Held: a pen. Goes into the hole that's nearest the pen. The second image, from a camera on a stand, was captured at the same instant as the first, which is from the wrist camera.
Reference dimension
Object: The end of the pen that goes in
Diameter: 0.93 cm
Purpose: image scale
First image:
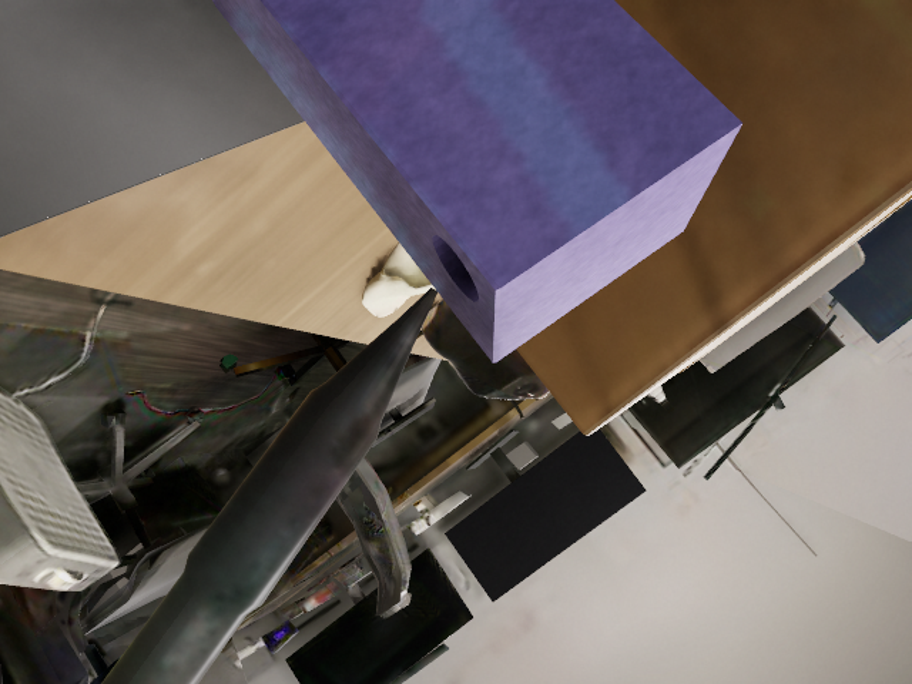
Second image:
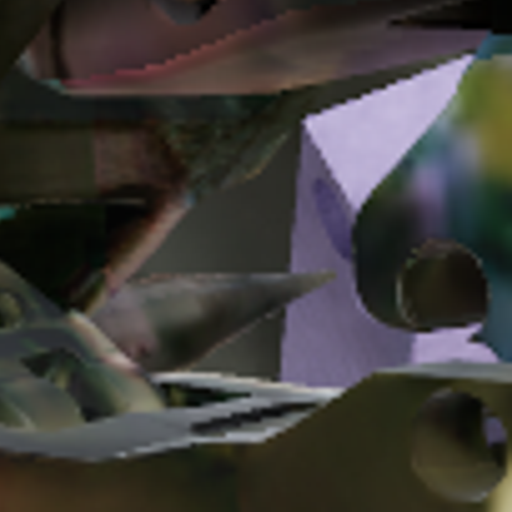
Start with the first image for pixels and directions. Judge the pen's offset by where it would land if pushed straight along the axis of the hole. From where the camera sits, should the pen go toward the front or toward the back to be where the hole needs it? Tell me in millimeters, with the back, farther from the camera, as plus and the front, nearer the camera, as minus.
-6 mm
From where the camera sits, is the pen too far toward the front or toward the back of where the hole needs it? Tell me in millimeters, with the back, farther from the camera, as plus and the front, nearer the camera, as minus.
+6 mm
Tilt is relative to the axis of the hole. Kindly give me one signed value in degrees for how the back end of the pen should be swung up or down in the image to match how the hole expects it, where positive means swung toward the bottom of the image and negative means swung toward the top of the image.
-19.8°
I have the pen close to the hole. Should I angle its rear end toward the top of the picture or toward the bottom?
Top
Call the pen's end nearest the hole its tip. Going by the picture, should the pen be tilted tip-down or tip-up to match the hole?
tip-down
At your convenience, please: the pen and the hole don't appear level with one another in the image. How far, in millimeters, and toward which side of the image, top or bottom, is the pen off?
Toward the bottom, 1 mm
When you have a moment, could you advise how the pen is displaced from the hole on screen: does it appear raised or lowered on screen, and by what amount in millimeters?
Lowered, 1 mm
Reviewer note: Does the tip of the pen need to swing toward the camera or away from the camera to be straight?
The tip needs to swing 4.1° toward the camera.
